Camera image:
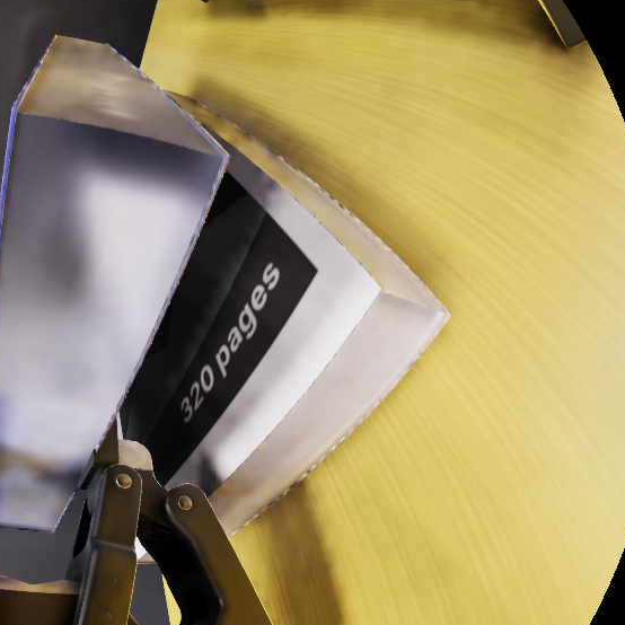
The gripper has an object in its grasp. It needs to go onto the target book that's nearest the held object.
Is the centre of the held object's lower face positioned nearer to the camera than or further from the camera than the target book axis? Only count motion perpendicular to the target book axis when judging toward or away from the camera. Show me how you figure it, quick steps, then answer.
Leading end at x=89, y=225, target book at x=147, y=266
Gap along the axis ≈ 37.4 mm
Pushed straight on, it lands at x=159, y=239
Its miss has a component of 7.0 px nearer to the camera
Scale that way ≈ 0.66 px/mm
Offset = 7.0 / 0.66 = 10.6 mm
Answer: Nearer
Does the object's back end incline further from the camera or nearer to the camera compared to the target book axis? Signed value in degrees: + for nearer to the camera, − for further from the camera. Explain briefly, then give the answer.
If it were straight, the object would be seen about 79° from end-on
It's seen about 82° from end-on
Its back end leans 82 - 79 = 3° further from the camera, so its leading end points nearer to the camera
Answer: -3
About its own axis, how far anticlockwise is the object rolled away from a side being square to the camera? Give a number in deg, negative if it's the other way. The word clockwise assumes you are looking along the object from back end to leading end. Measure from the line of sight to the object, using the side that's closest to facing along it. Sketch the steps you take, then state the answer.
Across its leading end, its midline runs from x=59, y=341 to x=131, y=62
Square to the camera, that would run from x=61, y=379 to x=116, y=71
So it's rolled about 28° clockwise
Answer: -28
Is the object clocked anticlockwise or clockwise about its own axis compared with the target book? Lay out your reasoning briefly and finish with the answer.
Across its leading end, its midline runs from x=59, y=341 to x=131, y=62
Matched to the target book, that would run from x=59, y=345 to x=130, y=61
So it's rolled about 2° clockwise
Answer: Clockwise
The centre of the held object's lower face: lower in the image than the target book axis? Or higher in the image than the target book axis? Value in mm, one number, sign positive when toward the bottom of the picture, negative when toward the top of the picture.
-15.4
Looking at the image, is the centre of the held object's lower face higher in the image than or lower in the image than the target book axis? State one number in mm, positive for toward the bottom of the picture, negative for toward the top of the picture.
-15.4
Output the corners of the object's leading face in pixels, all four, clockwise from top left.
x=107, y=43, x=231, y=156, x=53, y=533, x=62, y=240
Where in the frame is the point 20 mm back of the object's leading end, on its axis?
x=50, y=218
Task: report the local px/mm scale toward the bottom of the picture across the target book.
1.8
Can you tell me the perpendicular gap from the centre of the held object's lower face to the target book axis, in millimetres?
18.7
